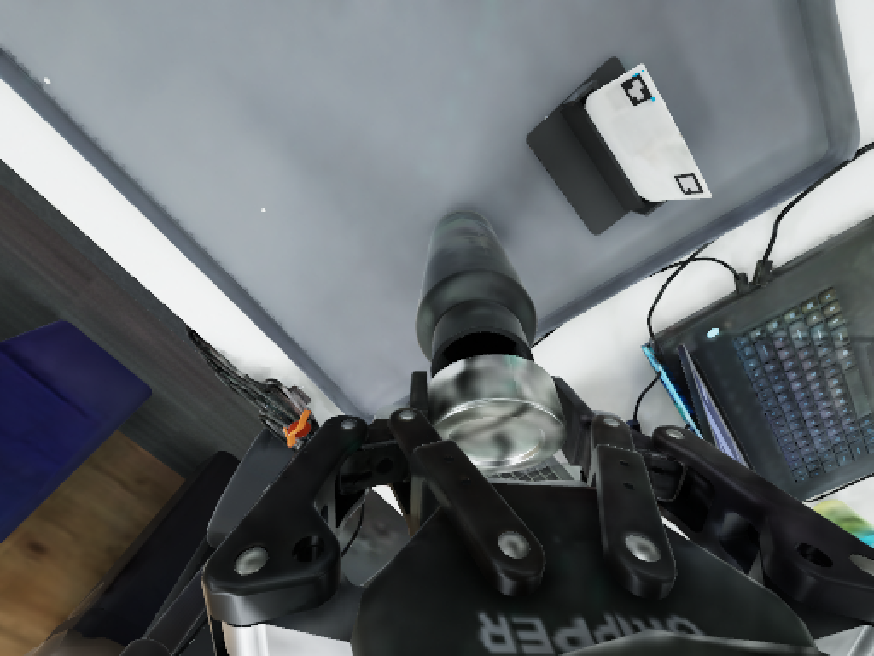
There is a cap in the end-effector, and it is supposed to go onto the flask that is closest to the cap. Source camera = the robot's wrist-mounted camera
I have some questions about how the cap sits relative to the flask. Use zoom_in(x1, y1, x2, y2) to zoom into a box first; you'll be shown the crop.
zoom_in(380, 280, 610, 510)
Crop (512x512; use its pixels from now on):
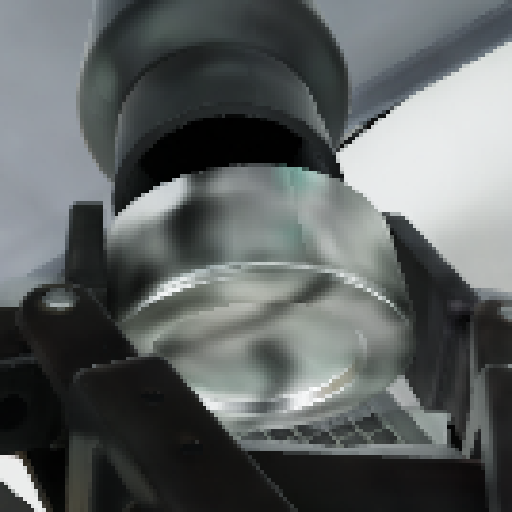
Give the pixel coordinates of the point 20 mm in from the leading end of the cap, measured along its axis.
x=254, y=349
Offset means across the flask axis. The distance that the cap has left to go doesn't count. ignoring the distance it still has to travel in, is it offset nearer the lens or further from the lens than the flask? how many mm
further from the lens, 4.6 mm
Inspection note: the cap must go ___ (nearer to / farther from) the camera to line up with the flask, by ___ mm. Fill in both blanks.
Nearer to, 4.6 mm
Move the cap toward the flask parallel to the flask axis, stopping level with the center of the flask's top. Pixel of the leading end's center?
x=236, y=222
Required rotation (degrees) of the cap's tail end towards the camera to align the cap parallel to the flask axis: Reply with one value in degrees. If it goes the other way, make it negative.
16
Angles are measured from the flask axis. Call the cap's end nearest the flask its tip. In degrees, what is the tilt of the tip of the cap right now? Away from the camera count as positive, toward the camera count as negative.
-16°
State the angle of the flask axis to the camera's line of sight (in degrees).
35 degrees
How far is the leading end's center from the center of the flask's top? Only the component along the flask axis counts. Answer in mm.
12.6 mm
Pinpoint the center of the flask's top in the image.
x=228, y=205
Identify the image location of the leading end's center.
x=242, y=259
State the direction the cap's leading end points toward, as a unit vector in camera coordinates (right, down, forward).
[0.00, -0.68, 0.73]
